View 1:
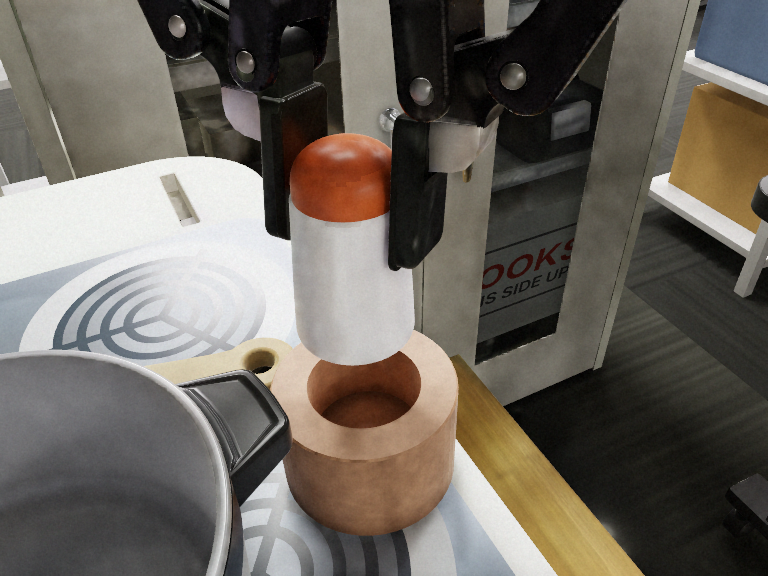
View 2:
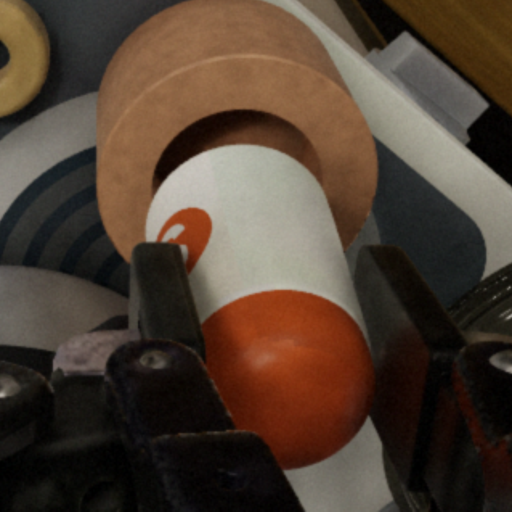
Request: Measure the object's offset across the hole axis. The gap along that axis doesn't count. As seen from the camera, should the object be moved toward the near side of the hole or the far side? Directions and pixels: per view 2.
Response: far

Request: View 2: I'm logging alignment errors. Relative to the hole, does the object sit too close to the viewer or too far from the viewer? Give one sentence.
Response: It sits too close to the viewer.

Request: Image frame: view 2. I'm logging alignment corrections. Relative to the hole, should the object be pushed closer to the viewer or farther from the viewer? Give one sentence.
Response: It should be pushed farther from the viewer.

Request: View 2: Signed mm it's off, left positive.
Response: 1.9 mm

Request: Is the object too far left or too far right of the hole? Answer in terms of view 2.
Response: left

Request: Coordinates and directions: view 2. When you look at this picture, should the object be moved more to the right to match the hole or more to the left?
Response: right
